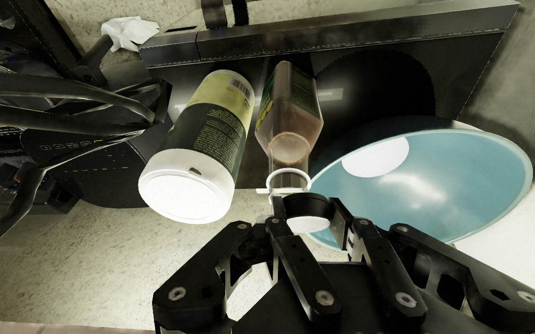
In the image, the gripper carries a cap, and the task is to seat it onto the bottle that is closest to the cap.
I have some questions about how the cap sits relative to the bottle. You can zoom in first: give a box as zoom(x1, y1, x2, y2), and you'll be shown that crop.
zoom(220, 120, 350, 250)
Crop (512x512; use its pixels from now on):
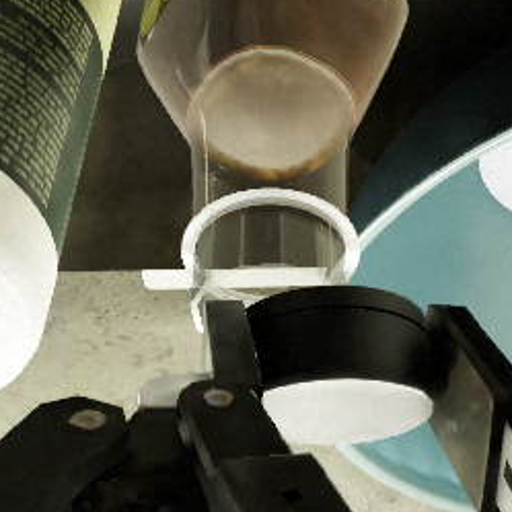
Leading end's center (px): [326, 327]
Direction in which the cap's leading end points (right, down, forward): [0.00, -0.82, 0.57]
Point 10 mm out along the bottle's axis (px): [268, 354]
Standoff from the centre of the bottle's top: 5.8 mm
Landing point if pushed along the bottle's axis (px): [325, 304]
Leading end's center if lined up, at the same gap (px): [268, 336]
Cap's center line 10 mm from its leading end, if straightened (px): [328, 370]
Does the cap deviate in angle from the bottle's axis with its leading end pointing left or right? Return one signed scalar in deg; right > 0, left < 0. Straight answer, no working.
-3
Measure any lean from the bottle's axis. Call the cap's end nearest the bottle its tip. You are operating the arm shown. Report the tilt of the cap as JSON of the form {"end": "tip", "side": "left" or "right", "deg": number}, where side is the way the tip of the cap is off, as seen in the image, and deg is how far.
{"end": "tip", "side": "left", "deg": 3}
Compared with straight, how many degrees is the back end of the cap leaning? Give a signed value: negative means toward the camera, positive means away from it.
+11°
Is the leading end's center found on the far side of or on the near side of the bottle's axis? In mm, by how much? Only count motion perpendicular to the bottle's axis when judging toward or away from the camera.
3.1 mm to the near side
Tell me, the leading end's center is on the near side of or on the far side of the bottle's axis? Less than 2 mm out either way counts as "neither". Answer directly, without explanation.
Near side
